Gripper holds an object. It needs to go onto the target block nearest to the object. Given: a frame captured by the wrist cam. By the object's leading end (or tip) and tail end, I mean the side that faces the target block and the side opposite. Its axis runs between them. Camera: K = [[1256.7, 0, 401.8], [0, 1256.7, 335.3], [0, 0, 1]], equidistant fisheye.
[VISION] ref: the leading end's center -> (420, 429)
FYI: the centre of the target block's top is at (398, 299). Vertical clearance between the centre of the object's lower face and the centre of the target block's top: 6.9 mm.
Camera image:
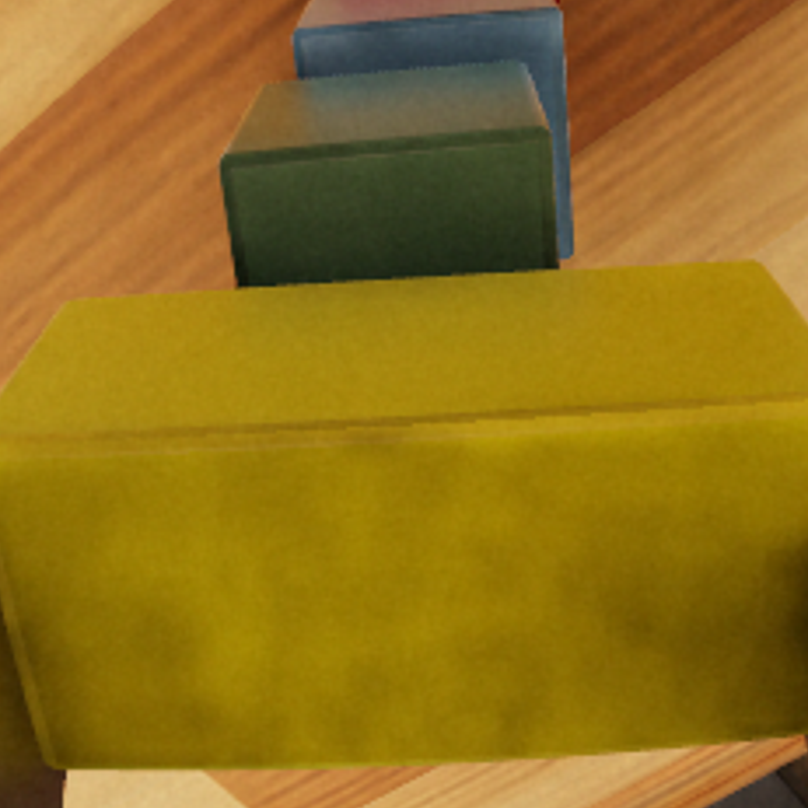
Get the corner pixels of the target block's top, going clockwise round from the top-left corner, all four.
(216, 160), (550, 129), (566, 427), (263, 450)
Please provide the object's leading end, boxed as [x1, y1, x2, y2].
[61, 254, 763, 579]
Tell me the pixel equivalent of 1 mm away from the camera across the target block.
10.3
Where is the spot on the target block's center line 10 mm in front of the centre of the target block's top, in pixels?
(396, 346)
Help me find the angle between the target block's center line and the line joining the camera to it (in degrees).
23°
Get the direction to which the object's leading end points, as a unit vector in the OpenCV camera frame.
[0.01, -0.38, 0.93]
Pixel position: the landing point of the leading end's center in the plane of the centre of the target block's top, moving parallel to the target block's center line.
(420, 393)
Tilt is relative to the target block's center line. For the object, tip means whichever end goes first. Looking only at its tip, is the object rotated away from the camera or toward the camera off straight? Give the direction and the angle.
Away from the camera, 3°
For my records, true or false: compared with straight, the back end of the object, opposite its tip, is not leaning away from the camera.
True
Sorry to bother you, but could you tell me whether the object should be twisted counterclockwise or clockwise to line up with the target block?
Counterclockwise
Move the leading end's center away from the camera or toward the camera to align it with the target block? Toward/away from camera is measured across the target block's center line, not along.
Toward
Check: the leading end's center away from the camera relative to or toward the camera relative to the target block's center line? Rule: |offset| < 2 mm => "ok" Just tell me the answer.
Away
